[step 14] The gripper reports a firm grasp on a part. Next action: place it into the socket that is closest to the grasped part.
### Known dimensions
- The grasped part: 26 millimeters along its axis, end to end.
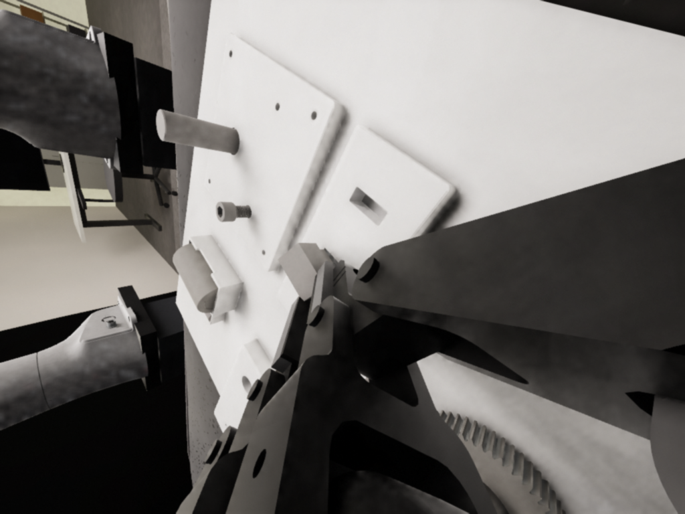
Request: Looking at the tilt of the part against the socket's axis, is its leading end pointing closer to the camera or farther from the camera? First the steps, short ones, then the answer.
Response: Leading end at (326, 266)
20 mm back along its center line: (307, 271)
If it were straight, that would be at (296, 275)
The difference has a component of 10.0 px closer to the camera
At about 1.46 px/mm, that's 10.0 / 1.46 = 6.8 mm
Its rear end leans asin(6.8 / 20) = 20° that way, so its leading end points farther from the camera
Final answer: farther
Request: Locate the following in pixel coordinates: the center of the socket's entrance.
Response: (331, 266)
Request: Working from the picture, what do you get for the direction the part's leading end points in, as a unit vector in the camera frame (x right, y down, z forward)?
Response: [0.35, -0.05, 0.94]
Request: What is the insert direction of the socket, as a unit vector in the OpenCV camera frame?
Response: [0.63, -0.16, 0.76]
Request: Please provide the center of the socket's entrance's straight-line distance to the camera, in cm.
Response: 12.2 cm
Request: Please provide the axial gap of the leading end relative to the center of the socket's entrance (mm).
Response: 3.3 mm
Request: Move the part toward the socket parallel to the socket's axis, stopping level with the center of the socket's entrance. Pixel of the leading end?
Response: (330, 265)
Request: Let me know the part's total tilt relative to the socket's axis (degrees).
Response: 20°
